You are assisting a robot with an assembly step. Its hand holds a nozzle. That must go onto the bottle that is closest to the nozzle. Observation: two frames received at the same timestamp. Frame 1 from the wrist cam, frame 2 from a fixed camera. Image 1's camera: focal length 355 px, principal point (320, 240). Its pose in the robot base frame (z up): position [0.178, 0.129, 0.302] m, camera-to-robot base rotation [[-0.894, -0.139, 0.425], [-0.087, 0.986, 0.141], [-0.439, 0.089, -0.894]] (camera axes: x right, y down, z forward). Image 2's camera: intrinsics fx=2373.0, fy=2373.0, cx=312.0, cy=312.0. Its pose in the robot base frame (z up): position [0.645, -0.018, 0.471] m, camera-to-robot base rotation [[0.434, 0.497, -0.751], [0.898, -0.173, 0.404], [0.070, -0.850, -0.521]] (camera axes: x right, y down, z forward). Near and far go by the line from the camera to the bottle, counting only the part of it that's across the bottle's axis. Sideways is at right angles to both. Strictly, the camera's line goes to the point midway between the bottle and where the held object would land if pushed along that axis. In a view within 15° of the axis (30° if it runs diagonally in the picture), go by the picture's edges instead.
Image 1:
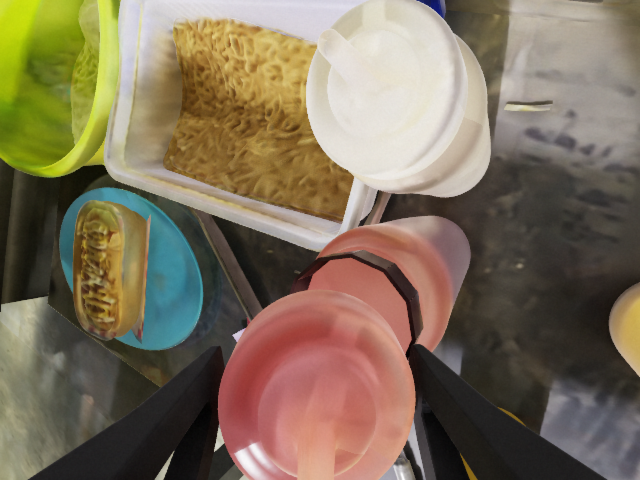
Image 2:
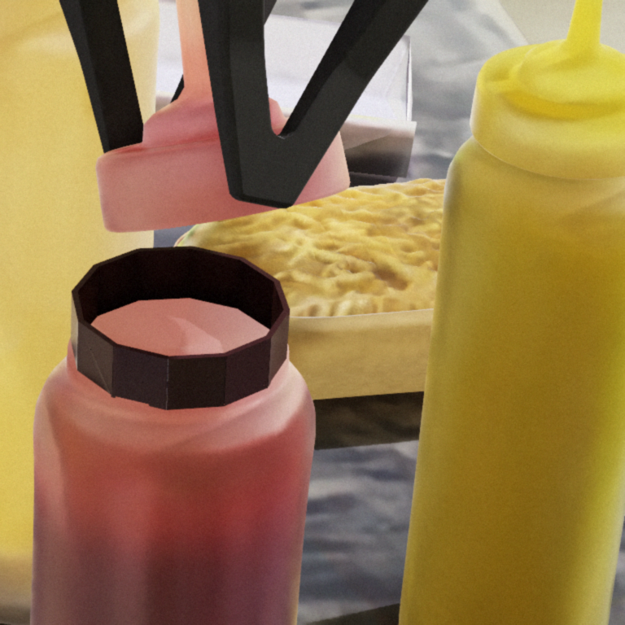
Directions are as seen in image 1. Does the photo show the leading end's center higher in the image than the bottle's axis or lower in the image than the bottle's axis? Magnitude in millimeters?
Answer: 7.6 mm lower
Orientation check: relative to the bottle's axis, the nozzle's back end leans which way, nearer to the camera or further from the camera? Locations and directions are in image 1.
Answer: Nearer
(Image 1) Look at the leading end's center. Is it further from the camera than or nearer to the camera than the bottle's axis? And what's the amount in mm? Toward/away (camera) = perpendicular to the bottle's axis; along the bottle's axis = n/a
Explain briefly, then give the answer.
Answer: Image 1: leading end at (316, 378), bottle at (344, 322)
Image 2: leading end at (228, 209), bottle at (179, 300)
Let g be the gap along the axis, d the offset away from image 1's camera, and s the offset downward in image 1
s ≈ 7.6 mm
In image 1 it looks 17.2 mm out along the axis: 0.48 g + 0.88 d - 0.05 s = 17.2
In image 2 it looks 21.1 mm out along the axis: 0.85 g - 0.13 d + 0.5 s = 21.1
Solving: g = 21.6 mm, d = 8.2 mm
So: 8.2 mm further
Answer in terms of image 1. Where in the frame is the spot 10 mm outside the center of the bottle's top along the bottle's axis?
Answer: (333, 331)
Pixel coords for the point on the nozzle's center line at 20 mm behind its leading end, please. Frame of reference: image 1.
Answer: (316, 417)
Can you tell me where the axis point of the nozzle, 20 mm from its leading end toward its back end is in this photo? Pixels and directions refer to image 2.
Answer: (213, 122)
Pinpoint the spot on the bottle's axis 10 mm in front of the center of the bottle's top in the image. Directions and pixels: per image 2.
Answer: (181, 262)
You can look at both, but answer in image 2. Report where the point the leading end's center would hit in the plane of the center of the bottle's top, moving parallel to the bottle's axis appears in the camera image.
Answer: (223, 290)
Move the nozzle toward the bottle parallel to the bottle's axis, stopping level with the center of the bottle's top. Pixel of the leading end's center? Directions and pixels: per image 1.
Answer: (343, 352)
